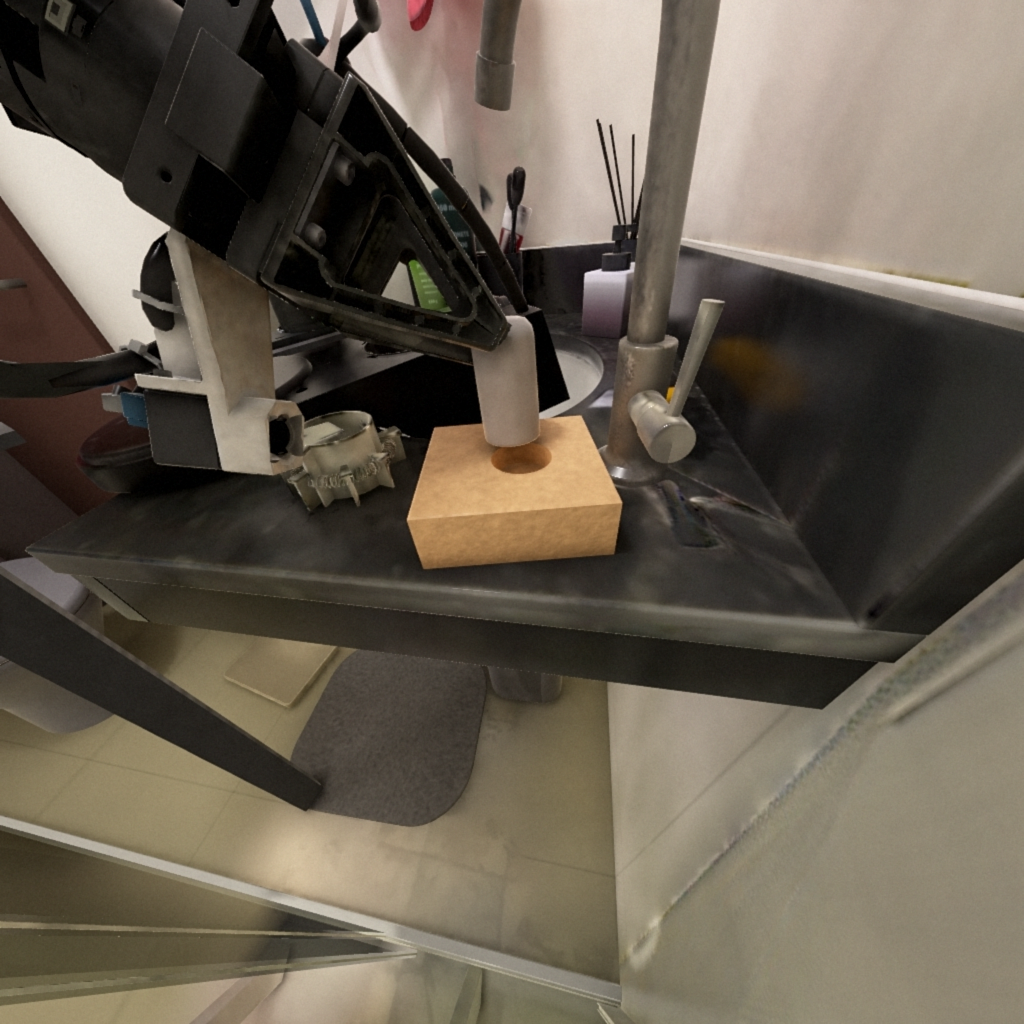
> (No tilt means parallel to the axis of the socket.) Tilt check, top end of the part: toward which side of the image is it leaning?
Left
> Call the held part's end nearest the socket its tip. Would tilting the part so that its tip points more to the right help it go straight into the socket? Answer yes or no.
no
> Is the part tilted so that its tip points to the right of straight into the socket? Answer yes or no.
yes
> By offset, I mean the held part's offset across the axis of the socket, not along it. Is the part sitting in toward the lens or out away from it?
out
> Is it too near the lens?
No
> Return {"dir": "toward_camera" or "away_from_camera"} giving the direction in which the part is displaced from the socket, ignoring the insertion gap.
{"dir": "away_from_camera"}
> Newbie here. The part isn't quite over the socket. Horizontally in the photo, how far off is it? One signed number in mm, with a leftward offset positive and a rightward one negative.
+4 mm
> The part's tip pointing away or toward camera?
toward
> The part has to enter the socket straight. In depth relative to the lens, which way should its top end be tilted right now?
Toward the lens
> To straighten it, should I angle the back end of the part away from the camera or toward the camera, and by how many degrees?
Toward the camera, 5.9 degrees
